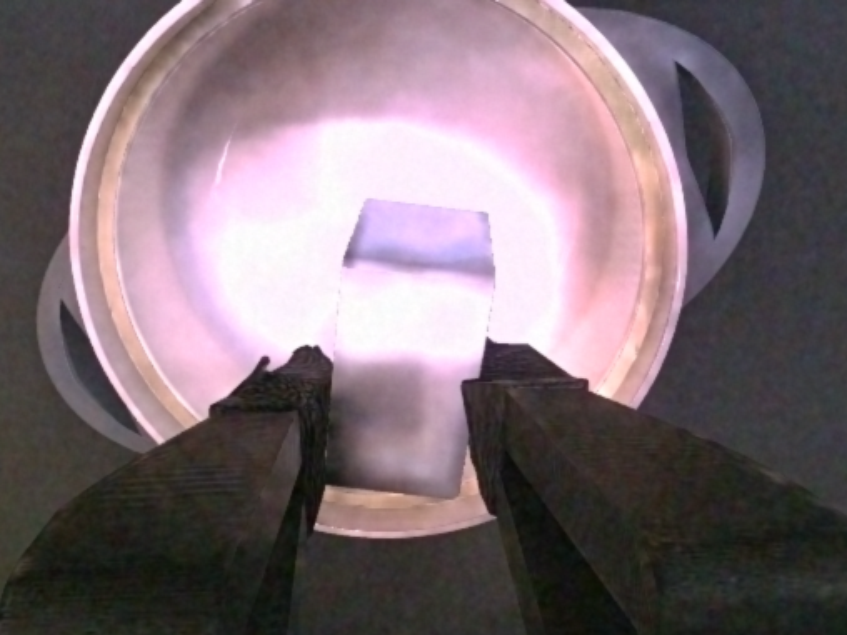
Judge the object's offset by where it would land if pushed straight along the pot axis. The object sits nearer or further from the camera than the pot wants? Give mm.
Further, 1.2 mm.
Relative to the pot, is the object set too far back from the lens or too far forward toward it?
Too far back from the lens, 1.2 mm.
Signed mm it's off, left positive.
-8.2 mm
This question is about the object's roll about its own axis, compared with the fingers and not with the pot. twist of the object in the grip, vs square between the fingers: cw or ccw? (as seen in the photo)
cw
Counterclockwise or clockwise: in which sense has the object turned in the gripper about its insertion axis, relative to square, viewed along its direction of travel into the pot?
Clockwise
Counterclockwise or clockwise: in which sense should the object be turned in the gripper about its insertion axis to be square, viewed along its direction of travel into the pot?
Counterclockwise
